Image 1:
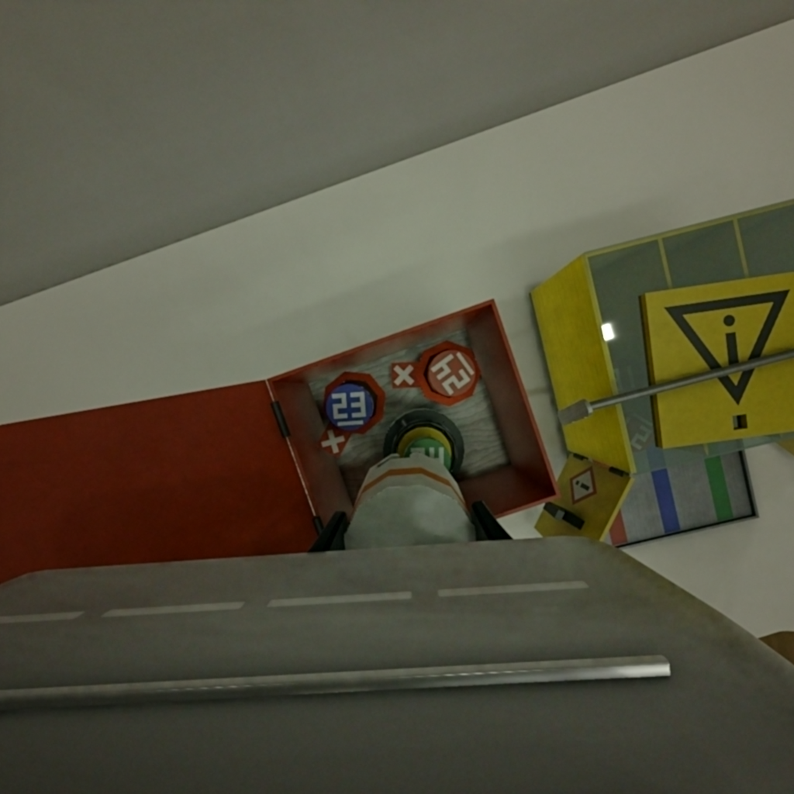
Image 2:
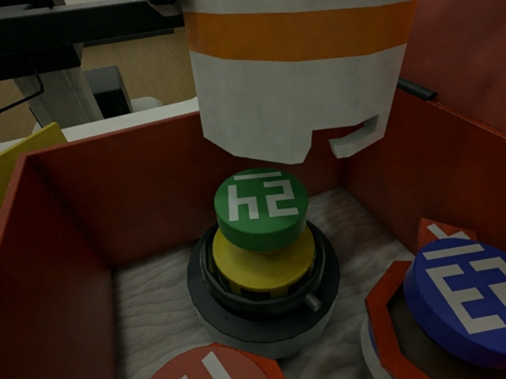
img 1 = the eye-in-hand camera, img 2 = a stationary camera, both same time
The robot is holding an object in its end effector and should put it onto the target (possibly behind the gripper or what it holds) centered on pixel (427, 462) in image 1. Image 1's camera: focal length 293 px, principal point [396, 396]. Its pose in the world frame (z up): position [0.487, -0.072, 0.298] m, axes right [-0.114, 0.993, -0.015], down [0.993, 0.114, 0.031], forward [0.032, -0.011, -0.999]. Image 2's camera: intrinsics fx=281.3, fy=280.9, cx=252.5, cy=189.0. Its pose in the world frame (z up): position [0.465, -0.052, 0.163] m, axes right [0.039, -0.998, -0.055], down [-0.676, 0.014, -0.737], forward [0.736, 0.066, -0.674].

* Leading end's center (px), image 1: [409, 499]
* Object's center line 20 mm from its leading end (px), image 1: [409, 516]
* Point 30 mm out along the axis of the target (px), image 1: [431, 474]
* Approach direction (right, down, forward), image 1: [0.01, -0.03, 1.00]
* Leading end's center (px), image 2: [290, 117]
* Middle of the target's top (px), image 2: [260, 196]
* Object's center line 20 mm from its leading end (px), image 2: [292, 57]
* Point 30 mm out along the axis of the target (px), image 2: [257, 119]
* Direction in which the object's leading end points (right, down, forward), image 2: [0.05, 0.80, 0.60]
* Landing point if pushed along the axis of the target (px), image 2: [288, 160]
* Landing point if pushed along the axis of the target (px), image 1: [408, 489]
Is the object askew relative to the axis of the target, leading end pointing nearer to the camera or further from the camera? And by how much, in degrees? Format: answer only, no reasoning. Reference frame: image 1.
5.4° nearer
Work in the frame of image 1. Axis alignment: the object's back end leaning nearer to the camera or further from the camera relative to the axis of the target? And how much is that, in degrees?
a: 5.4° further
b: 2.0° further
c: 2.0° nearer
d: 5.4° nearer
a
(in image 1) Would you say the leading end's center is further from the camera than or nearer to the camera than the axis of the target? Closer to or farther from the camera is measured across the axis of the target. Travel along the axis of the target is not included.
Further
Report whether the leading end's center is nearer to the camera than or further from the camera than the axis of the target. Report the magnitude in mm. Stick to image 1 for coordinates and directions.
16.7 mm further
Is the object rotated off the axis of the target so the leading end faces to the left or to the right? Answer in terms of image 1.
Right
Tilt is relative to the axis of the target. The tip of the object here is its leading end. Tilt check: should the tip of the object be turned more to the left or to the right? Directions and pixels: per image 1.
left
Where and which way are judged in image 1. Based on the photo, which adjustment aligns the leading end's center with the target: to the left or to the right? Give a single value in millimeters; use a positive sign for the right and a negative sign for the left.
+16.6
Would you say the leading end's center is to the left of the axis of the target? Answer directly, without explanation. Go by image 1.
Yes
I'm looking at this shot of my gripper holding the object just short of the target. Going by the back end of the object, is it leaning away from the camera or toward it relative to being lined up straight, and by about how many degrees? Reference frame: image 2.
Away from the camera, 5.7°
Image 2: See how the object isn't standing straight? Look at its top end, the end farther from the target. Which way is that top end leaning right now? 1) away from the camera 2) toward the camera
1
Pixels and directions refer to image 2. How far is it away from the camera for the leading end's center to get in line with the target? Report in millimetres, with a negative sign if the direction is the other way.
-21.1
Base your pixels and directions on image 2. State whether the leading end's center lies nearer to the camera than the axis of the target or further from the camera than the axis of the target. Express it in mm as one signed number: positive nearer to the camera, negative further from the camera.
-21.1
